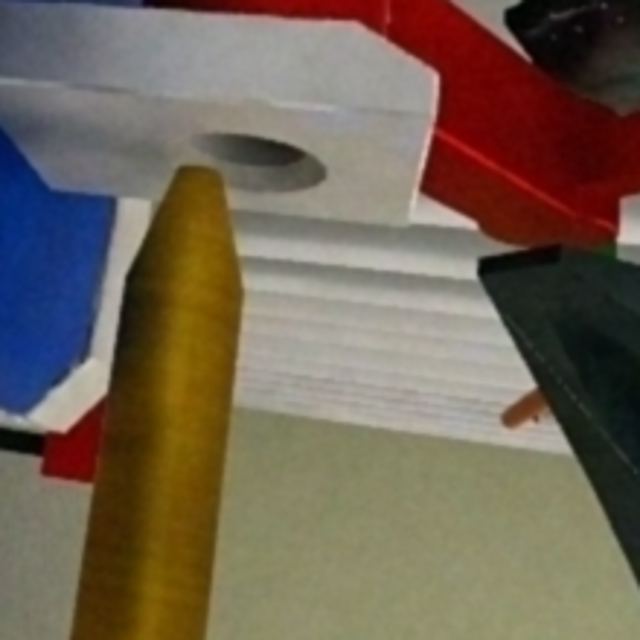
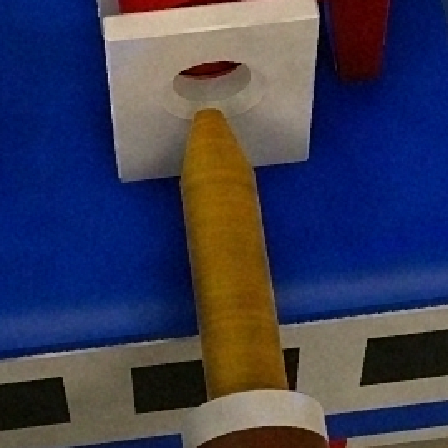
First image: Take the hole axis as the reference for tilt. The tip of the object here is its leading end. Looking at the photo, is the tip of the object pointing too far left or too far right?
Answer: It's pointing too far left.
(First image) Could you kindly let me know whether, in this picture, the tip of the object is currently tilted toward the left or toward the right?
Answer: The tip is tilted toward the left.
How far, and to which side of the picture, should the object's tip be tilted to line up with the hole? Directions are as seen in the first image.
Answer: 2.5° to the right
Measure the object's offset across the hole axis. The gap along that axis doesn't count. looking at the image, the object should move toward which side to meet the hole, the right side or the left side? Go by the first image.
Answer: the right side
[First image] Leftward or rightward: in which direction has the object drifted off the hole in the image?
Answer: Leftward
